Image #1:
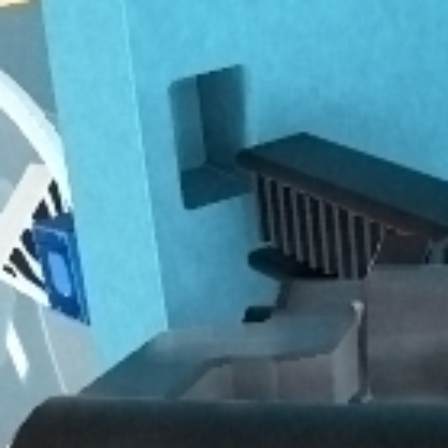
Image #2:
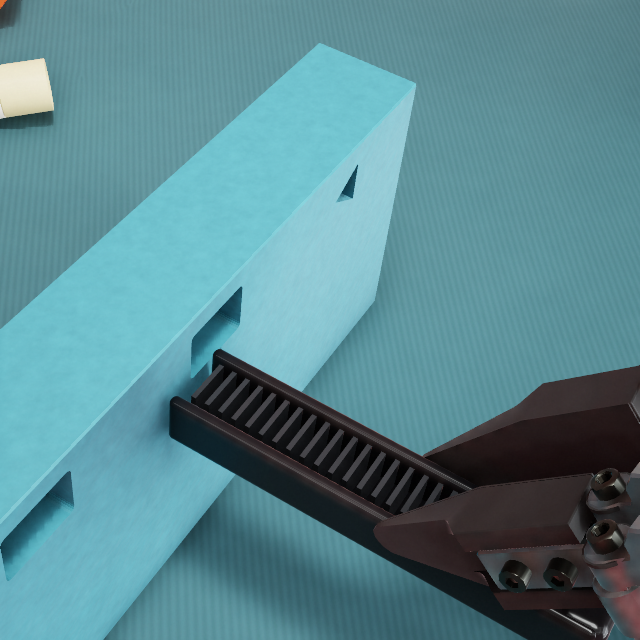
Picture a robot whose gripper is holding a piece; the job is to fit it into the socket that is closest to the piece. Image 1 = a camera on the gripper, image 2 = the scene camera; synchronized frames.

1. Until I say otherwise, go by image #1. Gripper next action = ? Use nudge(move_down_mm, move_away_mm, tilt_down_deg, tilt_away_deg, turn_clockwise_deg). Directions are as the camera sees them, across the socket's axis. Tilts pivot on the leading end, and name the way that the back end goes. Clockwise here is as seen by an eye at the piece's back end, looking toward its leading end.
nudge(-5.6, -13.7, 0, -1, 0)
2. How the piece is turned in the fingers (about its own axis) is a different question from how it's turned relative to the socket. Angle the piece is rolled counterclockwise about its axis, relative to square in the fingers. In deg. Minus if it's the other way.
1
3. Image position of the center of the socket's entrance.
(216, 136)
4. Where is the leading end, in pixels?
(274, 198)
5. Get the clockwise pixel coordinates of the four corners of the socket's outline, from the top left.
(167, 82), (249, 61), (263, 188), (183, 212)
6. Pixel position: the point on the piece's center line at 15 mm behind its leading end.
(328, 221)
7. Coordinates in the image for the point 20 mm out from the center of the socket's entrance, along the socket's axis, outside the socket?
(286, 163)
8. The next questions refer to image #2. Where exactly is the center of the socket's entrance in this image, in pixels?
(216, 332)
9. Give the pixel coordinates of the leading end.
(192, 391)
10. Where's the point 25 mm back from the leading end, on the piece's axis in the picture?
(283, 441)
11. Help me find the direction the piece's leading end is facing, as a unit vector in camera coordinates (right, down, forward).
[-0.86, -0.44, 0.27]
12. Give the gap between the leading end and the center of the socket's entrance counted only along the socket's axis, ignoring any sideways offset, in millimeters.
1.7
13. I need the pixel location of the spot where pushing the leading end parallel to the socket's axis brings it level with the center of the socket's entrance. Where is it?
(186, 387)
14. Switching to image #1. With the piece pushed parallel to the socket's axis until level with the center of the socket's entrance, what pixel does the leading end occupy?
(269, 196)
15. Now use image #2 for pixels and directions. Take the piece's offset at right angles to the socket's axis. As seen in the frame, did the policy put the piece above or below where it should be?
Below
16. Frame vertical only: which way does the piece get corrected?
Toward the top
